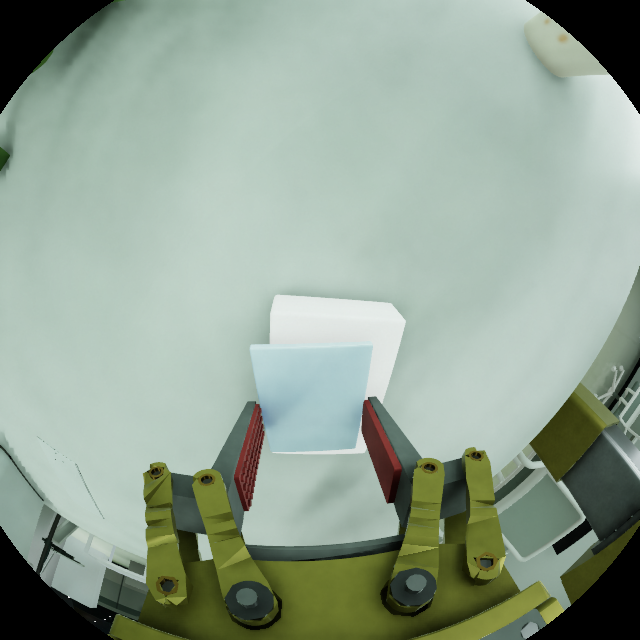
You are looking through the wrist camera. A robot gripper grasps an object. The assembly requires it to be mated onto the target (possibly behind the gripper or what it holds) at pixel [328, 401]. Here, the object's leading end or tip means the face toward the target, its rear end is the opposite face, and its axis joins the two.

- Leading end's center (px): (312,405)
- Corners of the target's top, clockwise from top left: (269,311), (407,320), (365,454), (271,454)
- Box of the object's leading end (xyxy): [250, 340, 371, 448]
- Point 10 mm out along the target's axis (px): (330,413)
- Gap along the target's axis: 3.7 mm
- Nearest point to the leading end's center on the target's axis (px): (329,405)
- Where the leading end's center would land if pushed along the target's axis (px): (311,401)

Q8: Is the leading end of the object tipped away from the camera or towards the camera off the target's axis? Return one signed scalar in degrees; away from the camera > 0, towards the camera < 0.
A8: -4

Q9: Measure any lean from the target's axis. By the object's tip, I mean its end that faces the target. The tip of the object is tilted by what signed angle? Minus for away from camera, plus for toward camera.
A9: +4°

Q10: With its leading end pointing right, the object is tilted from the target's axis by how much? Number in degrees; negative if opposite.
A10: +1

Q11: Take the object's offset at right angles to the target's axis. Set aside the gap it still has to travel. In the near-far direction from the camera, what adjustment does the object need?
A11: Move it farther from the camera.

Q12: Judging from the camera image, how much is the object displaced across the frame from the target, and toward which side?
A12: 9.3 mm toward the left

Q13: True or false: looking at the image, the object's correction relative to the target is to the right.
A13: True

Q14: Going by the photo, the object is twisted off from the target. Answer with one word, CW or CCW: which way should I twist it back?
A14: CW

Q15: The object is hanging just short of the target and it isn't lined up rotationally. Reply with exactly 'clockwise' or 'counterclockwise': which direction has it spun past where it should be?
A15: counterclockwise

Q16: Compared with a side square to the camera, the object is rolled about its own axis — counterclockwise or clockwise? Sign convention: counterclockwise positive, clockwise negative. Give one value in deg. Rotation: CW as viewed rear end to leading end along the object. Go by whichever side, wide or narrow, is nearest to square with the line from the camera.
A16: -2
